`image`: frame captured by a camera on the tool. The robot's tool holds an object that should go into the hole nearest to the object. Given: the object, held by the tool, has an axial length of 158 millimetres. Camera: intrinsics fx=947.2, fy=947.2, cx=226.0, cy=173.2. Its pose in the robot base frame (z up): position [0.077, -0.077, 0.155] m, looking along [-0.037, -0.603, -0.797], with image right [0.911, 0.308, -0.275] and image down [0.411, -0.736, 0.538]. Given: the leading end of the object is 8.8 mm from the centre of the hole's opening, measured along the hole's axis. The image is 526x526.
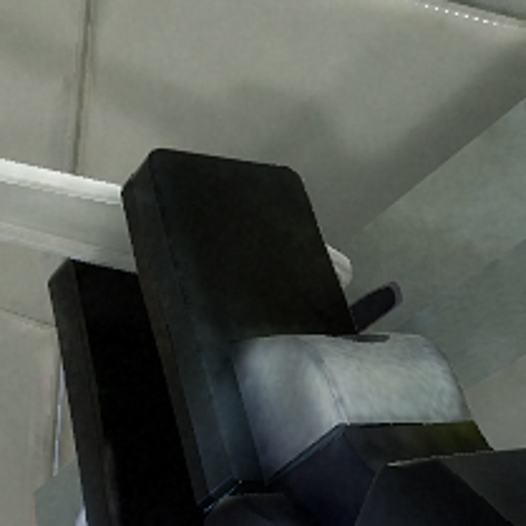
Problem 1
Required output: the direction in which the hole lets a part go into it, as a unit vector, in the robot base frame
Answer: [0.77, -0.28, -0.57]
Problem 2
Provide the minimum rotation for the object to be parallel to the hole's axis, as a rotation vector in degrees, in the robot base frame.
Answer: [-2, 6, -5]
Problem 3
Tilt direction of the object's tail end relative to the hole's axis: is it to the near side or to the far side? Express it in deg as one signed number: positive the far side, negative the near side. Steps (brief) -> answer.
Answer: If it were straight, the object would be seen about 45° from end-on
It's seen about 53° from end-on
Its tail end leans 53 - 45 = 8° to the far side, so its leading end points to the near side
Final answer: 8
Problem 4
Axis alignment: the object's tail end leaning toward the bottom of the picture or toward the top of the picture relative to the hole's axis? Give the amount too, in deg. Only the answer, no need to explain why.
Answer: 0 degrees
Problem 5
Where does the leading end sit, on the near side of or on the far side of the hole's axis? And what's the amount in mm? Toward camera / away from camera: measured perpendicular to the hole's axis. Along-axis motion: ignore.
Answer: 5.4 mm to the near side
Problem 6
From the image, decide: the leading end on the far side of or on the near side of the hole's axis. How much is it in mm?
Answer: 5.4 mm to the near side
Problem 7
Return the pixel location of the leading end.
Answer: (347, 278)
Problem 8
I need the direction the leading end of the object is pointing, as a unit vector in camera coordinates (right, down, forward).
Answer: [0.85, 0.23, 0.48]
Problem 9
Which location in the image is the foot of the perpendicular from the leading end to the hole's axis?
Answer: (313, 309)
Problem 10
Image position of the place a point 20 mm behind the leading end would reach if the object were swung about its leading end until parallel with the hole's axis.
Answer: (231, 253)
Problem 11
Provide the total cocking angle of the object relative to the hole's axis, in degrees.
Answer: 8
